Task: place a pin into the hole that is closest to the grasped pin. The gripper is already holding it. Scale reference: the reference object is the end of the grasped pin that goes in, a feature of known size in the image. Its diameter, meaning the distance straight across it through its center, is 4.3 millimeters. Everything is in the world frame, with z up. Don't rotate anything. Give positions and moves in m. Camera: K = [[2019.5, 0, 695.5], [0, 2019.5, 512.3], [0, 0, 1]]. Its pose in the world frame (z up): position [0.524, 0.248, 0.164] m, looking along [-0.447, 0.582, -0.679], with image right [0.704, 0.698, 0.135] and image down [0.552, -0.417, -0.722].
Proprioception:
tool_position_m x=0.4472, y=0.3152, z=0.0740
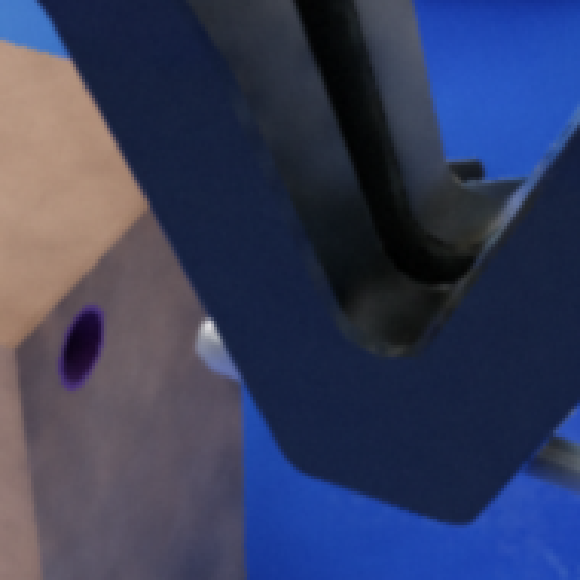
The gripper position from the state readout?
x=0.4472, y=0.3152, z=0.0740
